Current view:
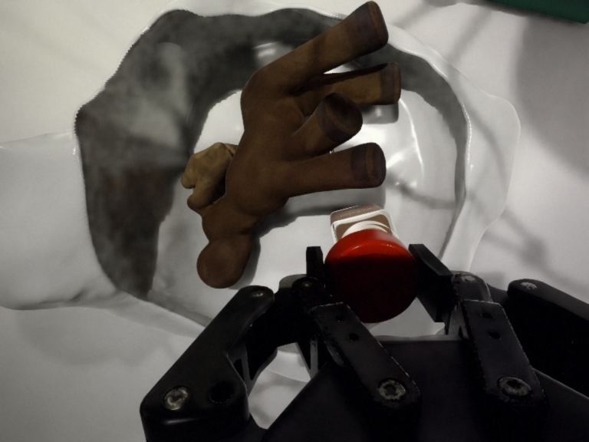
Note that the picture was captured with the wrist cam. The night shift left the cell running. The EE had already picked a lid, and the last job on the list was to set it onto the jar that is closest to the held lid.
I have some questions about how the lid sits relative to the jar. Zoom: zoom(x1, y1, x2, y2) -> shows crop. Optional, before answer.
zoom(280, 170, 460, 350)
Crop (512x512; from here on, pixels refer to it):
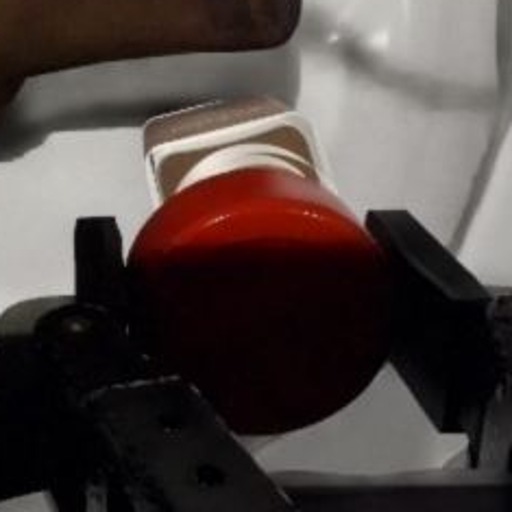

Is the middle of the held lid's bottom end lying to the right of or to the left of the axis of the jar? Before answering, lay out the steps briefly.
Leading end at [246, 283], jar at [260, 239]
Gap along the axis ≈ 35.8 mm
Pushed straight on, it lands at [227, 239]
Its miss has a component of 32.4 px to the left
Scale that way ≈ 4.69 px/mm
Offset = 32.4 / 4.69 = 6.9 mm
Answer: Left

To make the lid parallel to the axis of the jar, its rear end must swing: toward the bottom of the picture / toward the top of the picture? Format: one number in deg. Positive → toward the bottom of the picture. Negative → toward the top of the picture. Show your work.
Leading end at [246, 283]
10 mm back along its center line: [258, 311]
If it were straight, that would be at [253, 300]
The difference has a component of 11.3 px toward the bottom of the picture
At about 5.83 px/mm, that's 11.3 / 5.83 = 1.9 mm
Its rear end leans asin(1.9 / 10) = 11° that way, so its leading end points toward the top of the picture
Answer: -11

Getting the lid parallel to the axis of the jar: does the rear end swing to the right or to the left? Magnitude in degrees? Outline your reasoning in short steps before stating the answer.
Leading end at [246, 283]
10 mm back along its center line: [258, 311]
If it were straight, that would be at [253, 300]
The difference has a component of 5.4 px to the right
At about 6.09 px/mm, that's 5.4 / 6.09 = 0.9 mm
Its rear end leans asin(0.9 / 10) = 5° that way, so its leading end points to the left
Answer: 5° left

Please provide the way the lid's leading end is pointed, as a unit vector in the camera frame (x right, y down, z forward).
[0.02, -0.31, 0.95]
